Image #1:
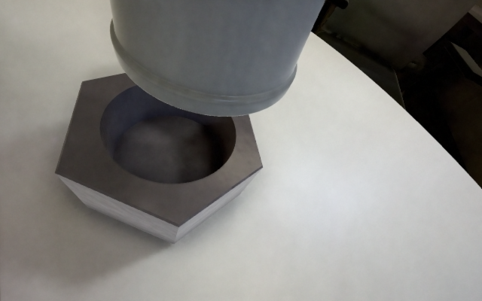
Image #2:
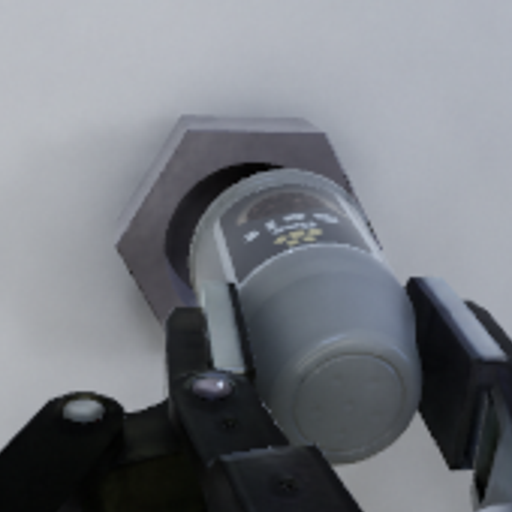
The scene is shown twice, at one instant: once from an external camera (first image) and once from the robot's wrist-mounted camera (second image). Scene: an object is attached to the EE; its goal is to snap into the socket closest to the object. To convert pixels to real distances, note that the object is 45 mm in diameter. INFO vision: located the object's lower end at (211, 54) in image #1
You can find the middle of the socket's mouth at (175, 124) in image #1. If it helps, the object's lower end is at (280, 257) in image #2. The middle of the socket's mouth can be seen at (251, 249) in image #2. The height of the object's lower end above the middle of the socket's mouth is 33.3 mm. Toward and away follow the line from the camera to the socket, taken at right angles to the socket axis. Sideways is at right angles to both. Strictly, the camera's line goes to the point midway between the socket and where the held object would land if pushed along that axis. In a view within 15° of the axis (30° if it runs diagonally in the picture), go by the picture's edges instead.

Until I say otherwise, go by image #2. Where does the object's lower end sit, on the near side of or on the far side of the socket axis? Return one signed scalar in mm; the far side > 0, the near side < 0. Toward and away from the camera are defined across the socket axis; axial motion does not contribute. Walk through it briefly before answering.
Image #2: leading end at (280, 257), socket at (251, 249)
Image #1: leading end at (211, 54), socket at (175, 124)
Let g be the gap along the axis, d the offset away from image #2's camera, and s the offset to the right in image #2
s ≈ 5.7 mm
In image #2 it looks 4.9 mm out along the axis: 0.31 g + 0.95 d - 0.04 s = 4.9
In image #1 it looks 19.7 mm out along the axis: 0.63 g - 0.44 d - 0.64 s = 19.7
Solving: g = 33.3 mm, d = -5.5 mm
Answer: -5.5
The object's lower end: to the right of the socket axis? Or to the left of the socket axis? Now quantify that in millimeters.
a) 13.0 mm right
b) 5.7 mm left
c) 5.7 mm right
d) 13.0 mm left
c
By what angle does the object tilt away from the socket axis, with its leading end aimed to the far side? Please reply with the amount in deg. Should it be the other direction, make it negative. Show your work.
Leading end at (280, 257)
50 mm back along its center line: (323, 349)
If it were straight, that would be at (323, 332)
The difference has a component of 15.0 px to the far side
At about 4.71 px/mm, that's 15.0 / 4.71 = 3.2 mm
Its rear end leans asin(3.2 / 50) = 4° that way, so its leading end points to the near side
Answer: -4
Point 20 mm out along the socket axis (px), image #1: (178, 84)
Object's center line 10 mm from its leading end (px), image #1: (217, 15)
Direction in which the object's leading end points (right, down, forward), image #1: [-0.24, 0.52, 0.82]
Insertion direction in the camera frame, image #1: [-0.31, 0.53, 0.79]
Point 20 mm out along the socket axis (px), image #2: (261, 270)
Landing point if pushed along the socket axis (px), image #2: (261, 223)
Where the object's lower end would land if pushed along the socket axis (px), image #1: (195, 130)
